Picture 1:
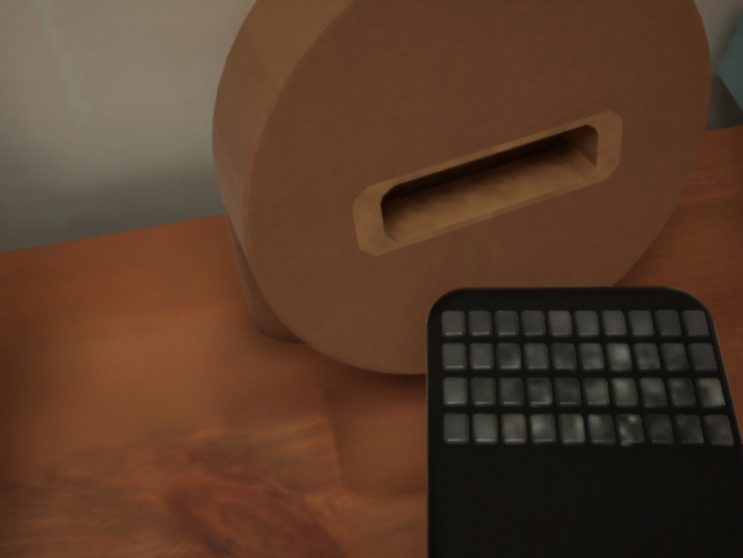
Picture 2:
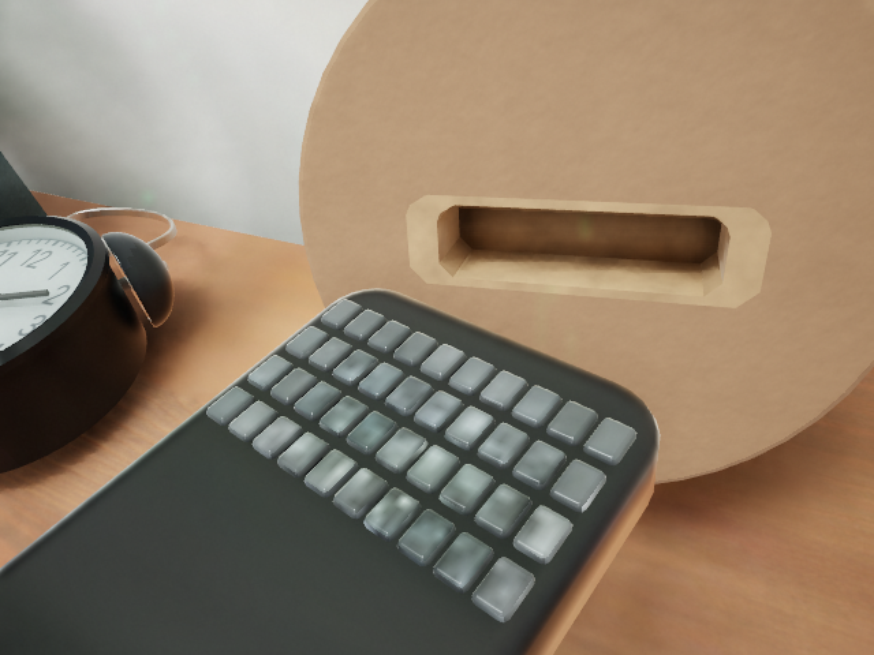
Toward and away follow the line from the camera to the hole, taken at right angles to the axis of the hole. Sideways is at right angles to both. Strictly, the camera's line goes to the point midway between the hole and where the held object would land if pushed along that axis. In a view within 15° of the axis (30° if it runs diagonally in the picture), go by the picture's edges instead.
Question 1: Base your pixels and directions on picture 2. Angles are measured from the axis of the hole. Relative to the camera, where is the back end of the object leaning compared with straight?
Away from the camera
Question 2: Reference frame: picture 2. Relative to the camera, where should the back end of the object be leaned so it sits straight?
Toward the camera
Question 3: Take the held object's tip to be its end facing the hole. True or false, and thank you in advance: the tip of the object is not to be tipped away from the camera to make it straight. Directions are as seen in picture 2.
False
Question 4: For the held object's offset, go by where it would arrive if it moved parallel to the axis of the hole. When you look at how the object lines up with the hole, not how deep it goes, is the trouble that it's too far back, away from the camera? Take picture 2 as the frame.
Yes
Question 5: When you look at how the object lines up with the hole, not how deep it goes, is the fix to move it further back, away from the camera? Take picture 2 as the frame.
No
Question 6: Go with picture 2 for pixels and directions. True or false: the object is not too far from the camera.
False
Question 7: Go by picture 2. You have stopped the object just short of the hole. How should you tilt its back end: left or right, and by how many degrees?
Right, 18°
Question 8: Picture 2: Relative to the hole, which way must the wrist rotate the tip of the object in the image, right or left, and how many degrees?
Left, 18 degrees
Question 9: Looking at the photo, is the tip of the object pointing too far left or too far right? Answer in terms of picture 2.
It's pointing too far right.
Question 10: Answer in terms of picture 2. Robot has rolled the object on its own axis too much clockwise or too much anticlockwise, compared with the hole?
clockwise
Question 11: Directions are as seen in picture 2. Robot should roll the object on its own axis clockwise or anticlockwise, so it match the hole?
anticlockwise
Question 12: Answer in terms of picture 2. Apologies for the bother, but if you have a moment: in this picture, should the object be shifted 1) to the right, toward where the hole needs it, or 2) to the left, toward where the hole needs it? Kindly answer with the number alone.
1
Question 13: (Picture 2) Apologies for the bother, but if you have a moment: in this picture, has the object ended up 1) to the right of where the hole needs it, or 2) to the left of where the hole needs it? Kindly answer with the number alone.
2
